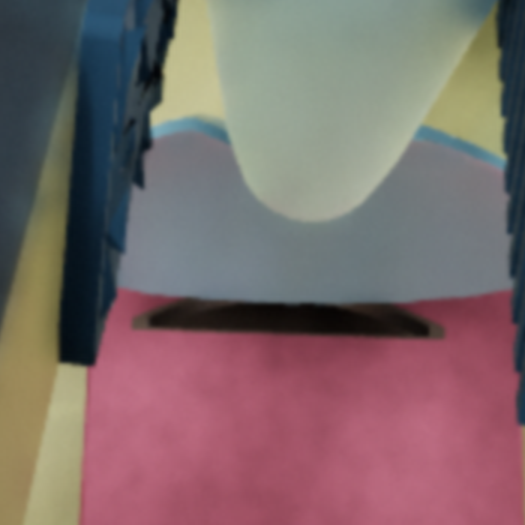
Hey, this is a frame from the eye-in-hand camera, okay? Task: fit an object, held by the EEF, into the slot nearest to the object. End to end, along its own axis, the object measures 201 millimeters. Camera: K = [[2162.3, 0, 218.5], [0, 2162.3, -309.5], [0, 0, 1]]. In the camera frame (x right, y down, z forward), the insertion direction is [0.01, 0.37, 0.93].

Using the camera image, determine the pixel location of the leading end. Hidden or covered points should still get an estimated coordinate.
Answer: (274, 297)

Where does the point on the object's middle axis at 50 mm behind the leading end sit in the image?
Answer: (287, 215)

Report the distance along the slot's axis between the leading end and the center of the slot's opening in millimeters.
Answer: Can't tell exactly when looking along the axis: about 0 to 34 mm. A look from the side would settle it.

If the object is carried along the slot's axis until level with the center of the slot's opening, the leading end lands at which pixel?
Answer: (273, 305)

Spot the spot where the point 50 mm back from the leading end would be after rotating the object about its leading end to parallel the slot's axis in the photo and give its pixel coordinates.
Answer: (279, 250)

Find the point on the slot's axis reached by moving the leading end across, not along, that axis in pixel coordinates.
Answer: (289, 301)

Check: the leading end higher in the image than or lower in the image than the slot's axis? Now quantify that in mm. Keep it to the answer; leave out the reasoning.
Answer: higher, 0.5 mm

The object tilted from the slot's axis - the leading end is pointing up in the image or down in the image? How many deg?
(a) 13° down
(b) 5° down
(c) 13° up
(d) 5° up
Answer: b

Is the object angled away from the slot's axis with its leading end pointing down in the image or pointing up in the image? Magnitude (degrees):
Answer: down, 5°

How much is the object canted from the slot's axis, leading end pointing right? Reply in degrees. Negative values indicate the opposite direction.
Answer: -1

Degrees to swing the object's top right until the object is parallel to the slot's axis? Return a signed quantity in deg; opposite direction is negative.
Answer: -1
